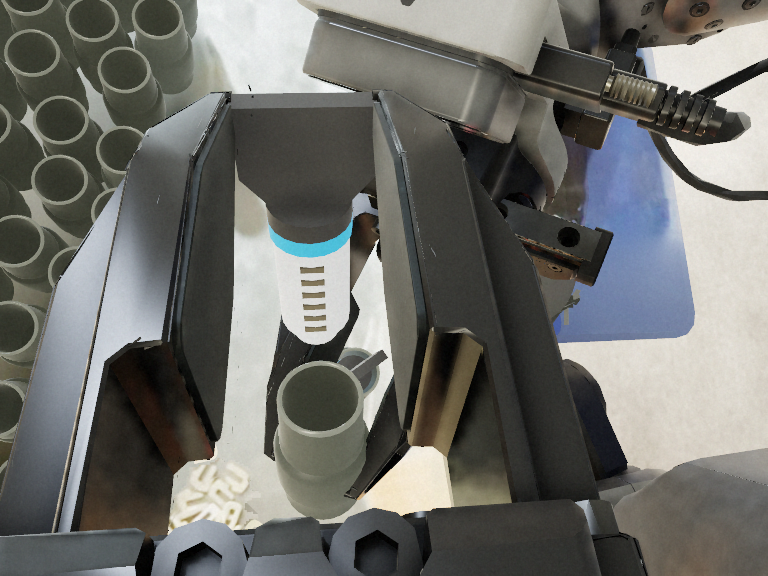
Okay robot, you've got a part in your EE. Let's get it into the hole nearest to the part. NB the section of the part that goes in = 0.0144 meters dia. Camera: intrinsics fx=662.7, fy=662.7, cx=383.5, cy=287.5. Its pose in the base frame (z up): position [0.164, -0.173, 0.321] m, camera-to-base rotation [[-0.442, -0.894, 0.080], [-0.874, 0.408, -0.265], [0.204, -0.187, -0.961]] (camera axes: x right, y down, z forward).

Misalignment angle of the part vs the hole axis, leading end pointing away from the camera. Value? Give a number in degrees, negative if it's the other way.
-1
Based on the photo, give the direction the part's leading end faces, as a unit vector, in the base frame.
[-0.50, 0.10, -0.86]
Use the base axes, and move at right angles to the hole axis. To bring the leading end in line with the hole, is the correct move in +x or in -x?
-x
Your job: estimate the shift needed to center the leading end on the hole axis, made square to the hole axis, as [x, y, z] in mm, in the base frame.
[-4.5, 2.2, 2.8]
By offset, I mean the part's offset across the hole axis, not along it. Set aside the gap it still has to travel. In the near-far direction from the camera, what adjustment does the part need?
Move it nearer the camera.
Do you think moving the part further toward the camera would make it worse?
No
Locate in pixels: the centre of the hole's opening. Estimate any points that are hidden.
(320, 395)
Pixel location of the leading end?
(316, 326)
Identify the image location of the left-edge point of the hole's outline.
(281, 398)
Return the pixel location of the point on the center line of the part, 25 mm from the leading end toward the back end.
(311, 247)
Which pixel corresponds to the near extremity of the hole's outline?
(322, 430)
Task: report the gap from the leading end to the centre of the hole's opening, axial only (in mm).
20
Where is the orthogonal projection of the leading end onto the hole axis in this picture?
(317, 347)
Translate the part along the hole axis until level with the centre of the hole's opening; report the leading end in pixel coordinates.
(319, 375)
